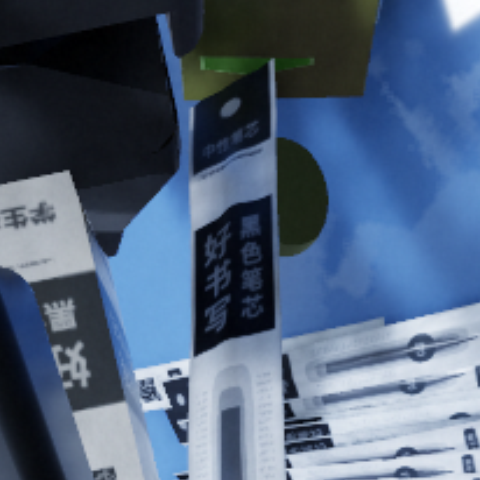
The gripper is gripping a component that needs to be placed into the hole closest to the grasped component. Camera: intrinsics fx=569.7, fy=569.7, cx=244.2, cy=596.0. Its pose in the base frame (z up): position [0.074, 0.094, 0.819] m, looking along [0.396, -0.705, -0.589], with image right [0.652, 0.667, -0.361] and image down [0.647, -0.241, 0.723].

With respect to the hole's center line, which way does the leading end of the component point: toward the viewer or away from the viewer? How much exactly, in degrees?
toward, 6°

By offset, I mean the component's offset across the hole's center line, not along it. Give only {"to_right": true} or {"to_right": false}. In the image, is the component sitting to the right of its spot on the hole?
{"to_right": false}

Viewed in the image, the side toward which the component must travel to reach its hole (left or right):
Right

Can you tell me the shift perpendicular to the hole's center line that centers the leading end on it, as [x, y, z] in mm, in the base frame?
[4.6, 5.0, -2.7]

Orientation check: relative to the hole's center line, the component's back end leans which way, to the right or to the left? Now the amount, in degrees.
left, 1°

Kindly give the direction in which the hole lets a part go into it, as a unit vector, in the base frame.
[-0.51, 0.00, -0.86]
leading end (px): (230, 84)
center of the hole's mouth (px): (257, 66)
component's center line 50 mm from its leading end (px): (232, 244)
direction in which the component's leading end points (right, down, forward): [-0.01, -0.98, 0.21]
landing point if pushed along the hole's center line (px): (230, 67)
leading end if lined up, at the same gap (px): (257, 83)
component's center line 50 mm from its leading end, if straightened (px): (233, 226)
